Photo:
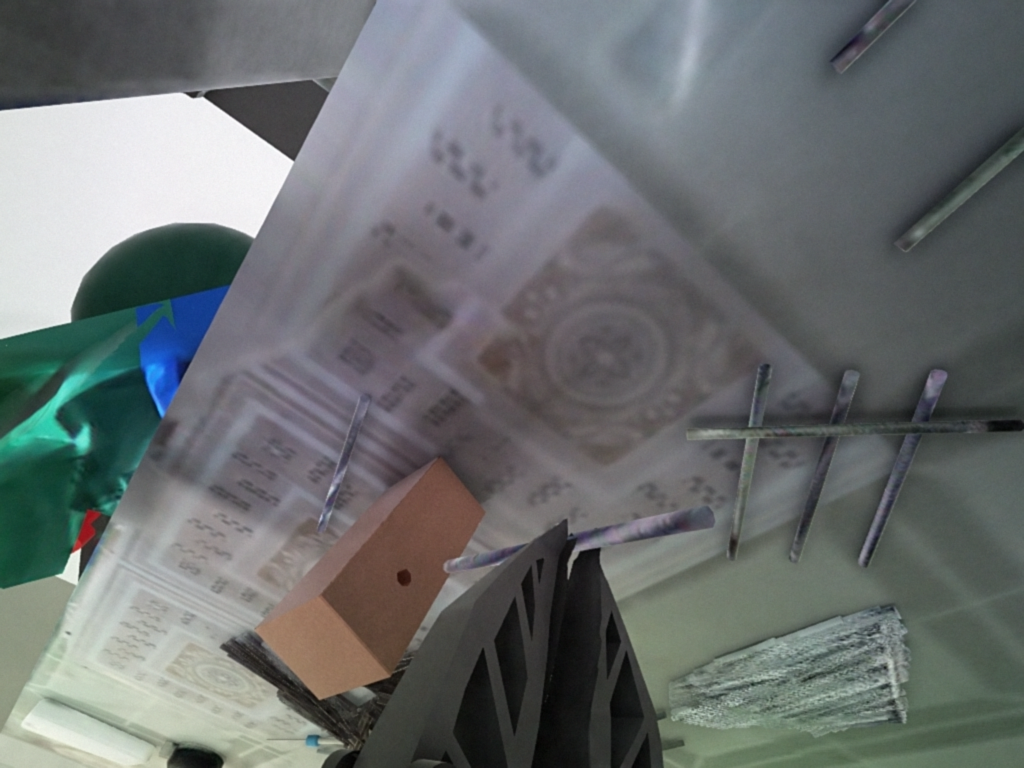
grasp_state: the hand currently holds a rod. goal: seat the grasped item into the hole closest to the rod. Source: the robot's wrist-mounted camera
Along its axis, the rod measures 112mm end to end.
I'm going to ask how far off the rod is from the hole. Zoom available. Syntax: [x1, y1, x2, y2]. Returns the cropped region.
[370, 490, 530, 650]
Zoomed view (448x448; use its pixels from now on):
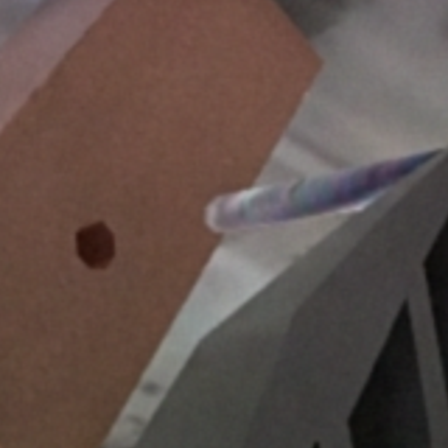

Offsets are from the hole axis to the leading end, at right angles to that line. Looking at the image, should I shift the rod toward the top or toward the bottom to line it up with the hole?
Shift it toward the top of the image.

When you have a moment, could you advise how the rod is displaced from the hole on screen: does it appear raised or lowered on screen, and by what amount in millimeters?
Lowered, 3 mm

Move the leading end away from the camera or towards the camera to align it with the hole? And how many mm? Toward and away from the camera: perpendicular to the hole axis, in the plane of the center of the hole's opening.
towards, 3 mm

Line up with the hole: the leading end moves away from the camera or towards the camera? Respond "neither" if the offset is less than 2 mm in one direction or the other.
towards

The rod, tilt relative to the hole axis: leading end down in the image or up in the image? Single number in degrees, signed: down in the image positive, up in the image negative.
-6

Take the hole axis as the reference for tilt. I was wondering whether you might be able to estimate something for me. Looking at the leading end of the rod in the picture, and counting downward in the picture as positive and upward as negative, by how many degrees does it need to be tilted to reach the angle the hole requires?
+6°

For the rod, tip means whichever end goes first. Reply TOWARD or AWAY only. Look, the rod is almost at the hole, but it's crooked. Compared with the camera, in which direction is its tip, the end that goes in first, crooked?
AWAY

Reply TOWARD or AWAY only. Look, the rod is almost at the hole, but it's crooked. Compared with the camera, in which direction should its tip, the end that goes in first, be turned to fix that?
TOWARD

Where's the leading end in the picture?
[220, 214]

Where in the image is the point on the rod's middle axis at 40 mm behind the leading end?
[388, 182]

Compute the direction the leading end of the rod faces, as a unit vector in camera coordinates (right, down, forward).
[-0.57, 0.37, 0.73]

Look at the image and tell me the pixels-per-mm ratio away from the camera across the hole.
5.7

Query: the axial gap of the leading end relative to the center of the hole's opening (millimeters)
21 mm

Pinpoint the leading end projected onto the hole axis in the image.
[197, 196]

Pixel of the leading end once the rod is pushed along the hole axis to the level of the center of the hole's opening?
[118, 261]

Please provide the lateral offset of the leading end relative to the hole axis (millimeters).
4 mm
